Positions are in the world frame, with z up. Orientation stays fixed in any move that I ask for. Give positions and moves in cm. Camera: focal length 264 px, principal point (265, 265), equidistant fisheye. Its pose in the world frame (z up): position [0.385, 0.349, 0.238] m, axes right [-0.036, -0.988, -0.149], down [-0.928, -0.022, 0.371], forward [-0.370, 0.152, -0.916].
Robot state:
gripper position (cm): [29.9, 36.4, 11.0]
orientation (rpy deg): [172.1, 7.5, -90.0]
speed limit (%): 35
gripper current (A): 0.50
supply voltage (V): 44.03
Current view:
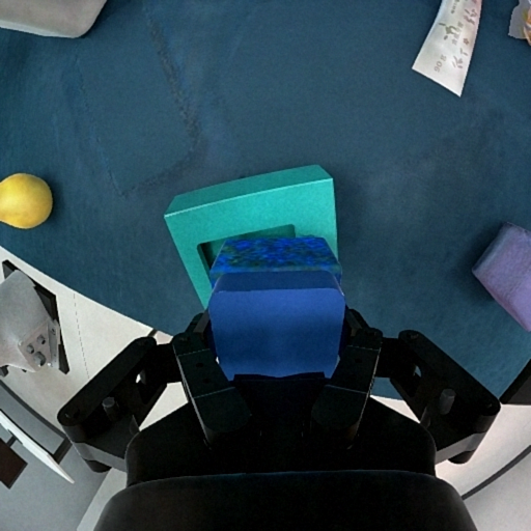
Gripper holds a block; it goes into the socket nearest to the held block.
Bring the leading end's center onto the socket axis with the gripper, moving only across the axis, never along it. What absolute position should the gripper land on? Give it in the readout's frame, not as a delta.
[30.0, 37.7, 11.3]
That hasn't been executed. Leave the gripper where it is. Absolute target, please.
[29.9, 36.4, 11.0]
